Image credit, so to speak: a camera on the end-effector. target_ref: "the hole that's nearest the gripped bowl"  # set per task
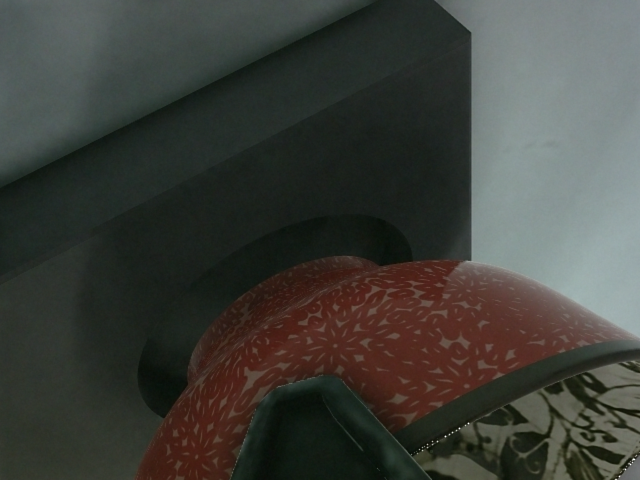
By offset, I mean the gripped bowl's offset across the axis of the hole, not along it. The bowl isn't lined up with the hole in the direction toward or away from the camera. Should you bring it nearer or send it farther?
Farther
